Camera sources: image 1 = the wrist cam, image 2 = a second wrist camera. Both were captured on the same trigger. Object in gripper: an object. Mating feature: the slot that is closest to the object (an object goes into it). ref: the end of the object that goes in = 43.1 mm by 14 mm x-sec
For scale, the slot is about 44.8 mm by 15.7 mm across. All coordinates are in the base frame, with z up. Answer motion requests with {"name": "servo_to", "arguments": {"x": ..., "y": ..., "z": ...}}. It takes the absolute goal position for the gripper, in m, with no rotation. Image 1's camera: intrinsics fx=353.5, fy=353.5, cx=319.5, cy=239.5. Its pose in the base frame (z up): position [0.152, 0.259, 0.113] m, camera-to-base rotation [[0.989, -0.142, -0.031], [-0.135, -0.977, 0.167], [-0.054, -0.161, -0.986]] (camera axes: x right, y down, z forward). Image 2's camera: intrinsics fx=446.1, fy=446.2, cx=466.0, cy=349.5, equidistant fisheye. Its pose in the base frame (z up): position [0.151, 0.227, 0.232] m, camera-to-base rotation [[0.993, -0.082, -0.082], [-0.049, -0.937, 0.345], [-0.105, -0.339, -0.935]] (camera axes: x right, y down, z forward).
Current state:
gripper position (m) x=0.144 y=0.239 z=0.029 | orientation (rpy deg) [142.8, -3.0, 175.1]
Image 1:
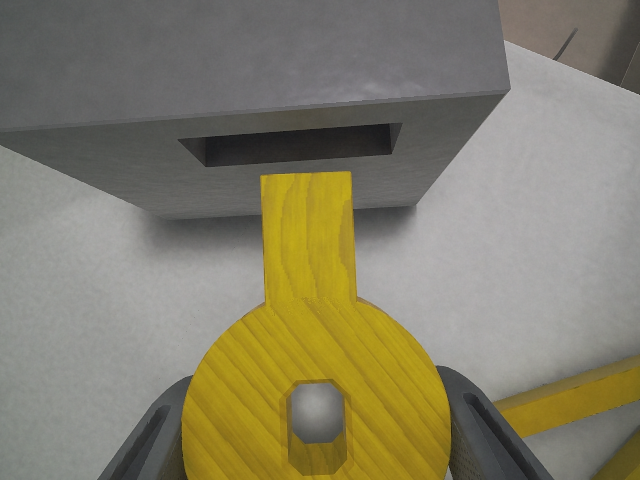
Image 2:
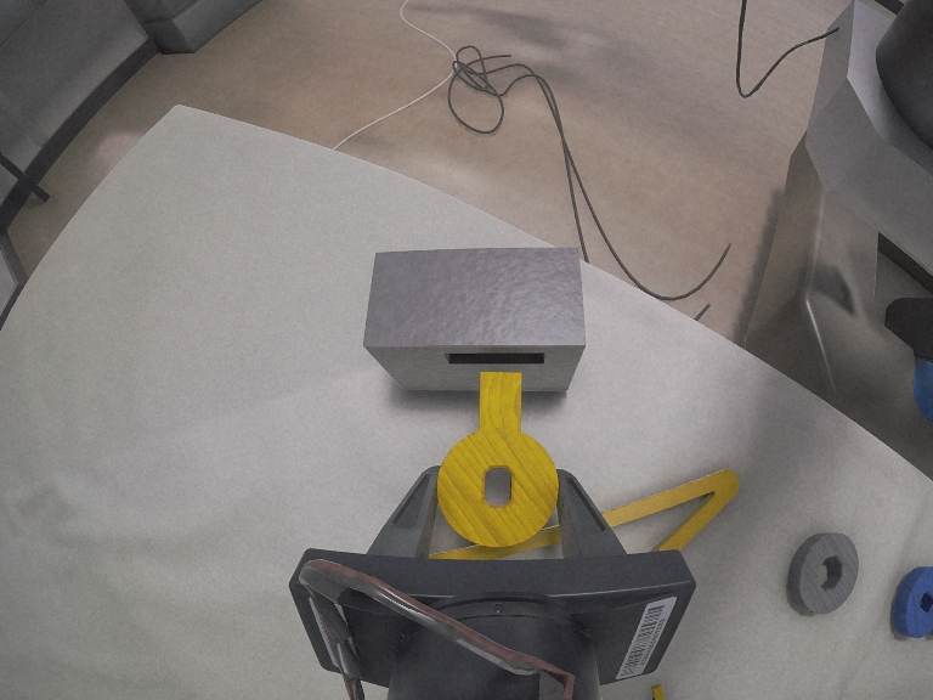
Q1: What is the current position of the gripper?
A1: x=0.144 y=0.239 z=0.029
